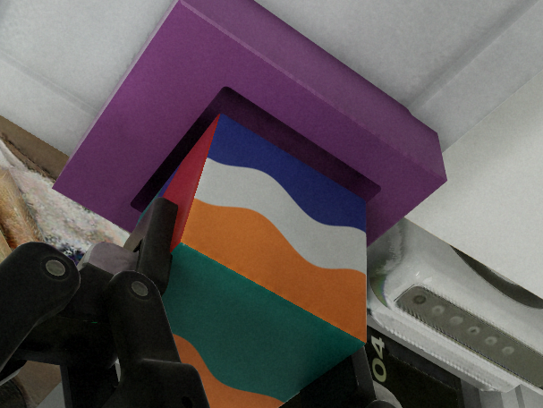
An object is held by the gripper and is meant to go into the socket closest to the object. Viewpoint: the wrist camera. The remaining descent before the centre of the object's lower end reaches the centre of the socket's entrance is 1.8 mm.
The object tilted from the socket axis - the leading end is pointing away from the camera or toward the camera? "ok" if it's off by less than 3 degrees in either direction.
ok

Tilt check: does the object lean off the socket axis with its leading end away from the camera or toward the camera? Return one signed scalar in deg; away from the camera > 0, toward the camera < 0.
-1

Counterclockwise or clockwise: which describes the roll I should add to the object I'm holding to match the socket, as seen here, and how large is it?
Clockwise, 2°.

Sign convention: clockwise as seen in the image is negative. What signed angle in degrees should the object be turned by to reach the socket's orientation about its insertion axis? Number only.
-2

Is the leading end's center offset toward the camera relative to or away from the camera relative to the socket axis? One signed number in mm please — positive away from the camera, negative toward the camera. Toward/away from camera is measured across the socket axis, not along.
3.4

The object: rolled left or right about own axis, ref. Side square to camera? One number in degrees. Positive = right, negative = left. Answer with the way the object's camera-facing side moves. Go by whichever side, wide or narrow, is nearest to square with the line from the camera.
24
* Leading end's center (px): [248, 207]
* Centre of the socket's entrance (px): [250, 197]
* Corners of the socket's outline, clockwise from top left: [224, 84], [383, 188], [271, 287], [128, 205]
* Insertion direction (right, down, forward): [0.12, -0.57, 0.81]
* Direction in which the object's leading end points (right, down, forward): [0.14, -0.59, 0.79]
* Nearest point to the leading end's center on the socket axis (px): [250, 200]
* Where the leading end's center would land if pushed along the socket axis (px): [249, 204]
